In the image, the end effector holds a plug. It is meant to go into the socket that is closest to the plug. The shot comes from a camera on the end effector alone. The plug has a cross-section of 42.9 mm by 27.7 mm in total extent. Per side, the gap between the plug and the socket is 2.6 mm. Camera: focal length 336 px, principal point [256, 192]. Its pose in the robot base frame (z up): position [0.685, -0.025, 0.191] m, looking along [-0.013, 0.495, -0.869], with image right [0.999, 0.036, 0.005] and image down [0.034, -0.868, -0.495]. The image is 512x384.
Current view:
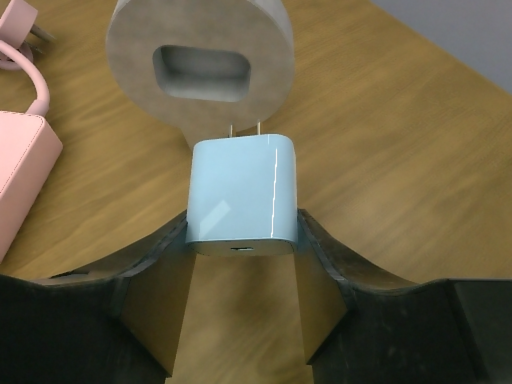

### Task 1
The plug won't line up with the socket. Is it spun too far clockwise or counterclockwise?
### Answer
It's spun 17.6° too far counterclockwise.
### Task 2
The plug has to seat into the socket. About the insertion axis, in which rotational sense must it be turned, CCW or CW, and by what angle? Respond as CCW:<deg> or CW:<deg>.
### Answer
CW:17.6
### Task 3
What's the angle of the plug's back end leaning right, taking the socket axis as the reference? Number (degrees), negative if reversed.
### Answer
1.3
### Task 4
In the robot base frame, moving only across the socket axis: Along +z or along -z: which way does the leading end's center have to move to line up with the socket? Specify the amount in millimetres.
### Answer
-z, 1.6 mm
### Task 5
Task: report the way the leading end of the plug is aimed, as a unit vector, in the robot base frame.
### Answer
[-0.02, 0.99, 0.12]
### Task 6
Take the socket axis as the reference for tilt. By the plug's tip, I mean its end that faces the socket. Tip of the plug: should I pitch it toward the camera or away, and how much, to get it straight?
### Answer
Away, 7.0°
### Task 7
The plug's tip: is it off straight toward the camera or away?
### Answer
Toward, by 7.0°.
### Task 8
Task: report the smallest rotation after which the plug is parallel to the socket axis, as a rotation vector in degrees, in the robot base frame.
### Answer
[-7, 0, 0]
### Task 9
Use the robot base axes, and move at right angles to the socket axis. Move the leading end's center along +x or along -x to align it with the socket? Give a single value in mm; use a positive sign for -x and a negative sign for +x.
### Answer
23.3
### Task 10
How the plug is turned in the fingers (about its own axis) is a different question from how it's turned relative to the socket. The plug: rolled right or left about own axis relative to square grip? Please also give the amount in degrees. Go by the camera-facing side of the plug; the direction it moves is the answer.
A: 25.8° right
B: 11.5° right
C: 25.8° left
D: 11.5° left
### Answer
D
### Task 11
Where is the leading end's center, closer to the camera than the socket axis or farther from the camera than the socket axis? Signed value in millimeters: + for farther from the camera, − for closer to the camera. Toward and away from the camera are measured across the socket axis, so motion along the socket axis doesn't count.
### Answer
-5.1
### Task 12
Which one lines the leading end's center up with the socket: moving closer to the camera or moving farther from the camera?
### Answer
Farther
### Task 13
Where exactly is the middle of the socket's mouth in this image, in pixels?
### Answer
[202, 75]
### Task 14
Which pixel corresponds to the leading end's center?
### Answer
[246, 122]
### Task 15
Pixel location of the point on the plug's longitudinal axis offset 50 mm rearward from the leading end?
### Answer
[242, 228]
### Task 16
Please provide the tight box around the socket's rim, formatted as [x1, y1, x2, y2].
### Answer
[152, 44, 250, 101]
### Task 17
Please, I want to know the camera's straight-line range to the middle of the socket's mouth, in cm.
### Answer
18.3 cm
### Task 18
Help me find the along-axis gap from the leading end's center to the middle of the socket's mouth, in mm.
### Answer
31.6 mm
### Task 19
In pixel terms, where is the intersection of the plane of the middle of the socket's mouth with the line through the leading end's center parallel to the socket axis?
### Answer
[248, 74]
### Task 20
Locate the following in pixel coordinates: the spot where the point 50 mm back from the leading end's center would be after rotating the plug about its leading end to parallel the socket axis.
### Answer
[241, 222]
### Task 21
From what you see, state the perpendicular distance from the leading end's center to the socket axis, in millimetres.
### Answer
23.4 mm
